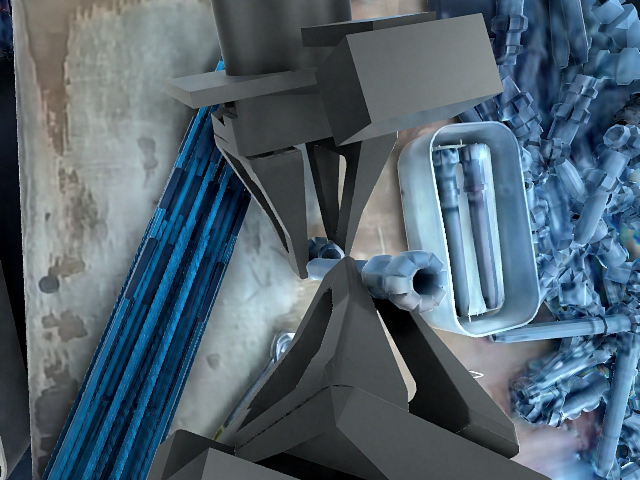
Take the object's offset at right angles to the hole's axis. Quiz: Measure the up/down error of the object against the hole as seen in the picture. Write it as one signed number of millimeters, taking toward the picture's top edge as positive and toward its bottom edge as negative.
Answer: -4.6 mm
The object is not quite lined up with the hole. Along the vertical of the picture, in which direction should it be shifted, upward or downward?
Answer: Upward
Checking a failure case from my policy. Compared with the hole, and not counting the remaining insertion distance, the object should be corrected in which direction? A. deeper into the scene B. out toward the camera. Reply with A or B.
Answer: A
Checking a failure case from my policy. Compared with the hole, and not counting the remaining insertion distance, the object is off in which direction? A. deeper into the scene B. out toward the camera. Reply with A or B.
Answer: B
